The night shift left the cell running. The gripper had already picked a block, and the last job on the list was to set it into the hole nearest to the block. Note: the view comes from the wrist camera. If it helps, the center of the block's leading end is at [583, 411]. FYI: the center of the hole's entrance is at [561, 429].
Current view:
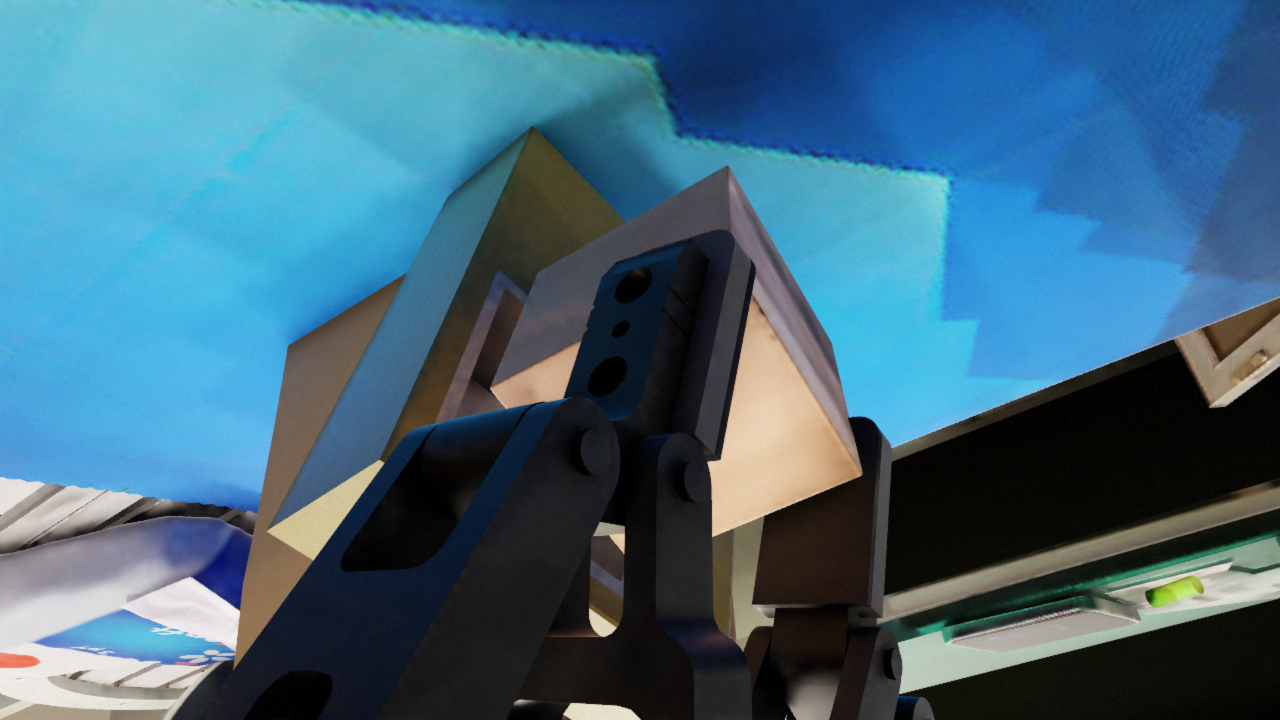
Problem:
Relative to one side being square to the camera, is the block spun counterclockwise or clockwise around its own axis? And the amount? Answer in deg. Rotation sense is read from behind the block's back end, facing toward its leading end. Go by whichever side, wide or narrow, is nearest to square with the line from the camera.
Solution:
26° counterclockwise
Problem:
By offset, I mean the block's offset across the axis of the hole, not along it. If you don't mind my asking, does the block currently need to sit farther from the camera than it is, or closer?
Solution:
farther
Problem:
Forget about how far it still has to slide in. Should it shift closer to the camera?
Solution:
No
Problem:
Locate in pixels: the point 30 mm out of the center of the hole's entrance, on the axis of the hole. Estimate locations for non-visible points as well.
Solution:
[662, 372]
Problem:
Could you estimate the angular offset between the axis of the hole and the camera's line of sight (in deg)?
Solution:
53
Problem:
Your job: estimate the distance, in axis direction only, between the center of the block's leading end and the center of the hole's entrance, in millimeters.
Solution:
13
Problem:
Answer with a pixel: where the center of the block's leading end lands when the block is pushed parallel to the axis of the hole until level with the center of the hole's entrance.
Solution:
[541, 435]
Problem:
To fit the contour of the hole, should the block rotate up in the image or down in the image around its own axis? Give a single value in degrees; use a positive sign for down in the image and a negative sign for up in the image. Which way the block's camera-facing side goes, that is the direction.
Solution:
7
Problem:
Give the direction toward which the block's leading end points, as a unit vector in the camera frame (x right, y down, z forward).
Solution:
[-0.84, 0.42, 0.33]
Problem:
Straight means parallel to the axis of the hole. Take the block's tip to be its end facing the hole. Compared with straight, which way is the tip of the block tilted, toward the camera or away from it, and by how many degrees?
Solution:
Toward the camera, 12°
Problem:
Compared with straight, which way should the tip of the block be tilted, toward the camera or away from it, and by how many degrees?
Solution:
Away from the camera, 12°
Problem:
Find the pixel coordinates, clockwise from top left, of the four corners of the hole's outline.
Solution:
[505, 287], [648, 414], [621, 582], [442, 448]
